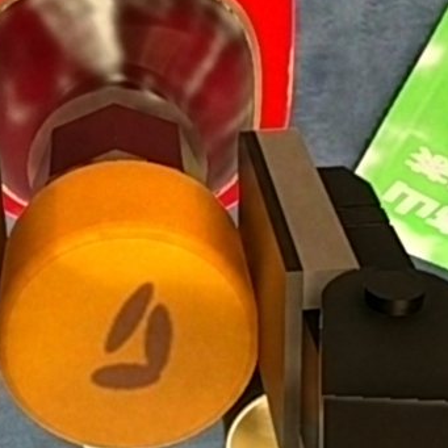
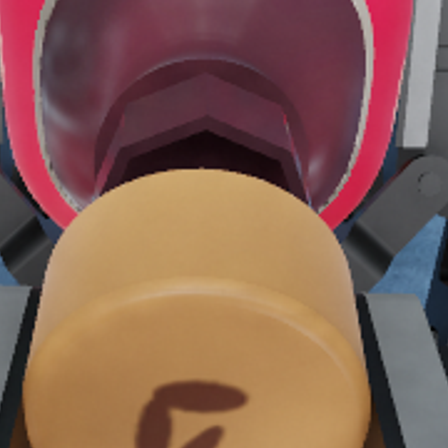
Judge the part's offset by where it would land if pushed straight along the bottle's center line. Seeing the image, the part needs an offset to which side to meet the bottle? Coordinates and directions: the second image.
The right

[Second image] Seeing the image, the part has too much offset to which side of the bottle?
The left

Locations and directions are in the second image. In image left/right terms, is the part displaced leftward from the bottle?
Yes

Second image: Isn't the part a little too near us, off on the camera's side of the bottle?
No

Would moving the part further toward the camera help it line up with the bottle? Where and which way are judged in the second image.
Yes

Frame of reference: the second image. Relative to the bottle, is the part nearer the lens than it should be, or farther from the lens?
Farther

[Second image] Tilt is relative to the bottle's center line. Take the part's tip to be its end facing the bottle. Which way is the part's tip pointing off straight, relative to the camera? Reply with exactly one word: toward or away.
toward

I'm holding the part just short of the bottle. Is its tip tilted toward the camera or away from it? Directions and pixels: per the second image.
Toward the camera.

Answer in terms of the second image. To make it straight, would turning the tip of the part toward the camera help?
No
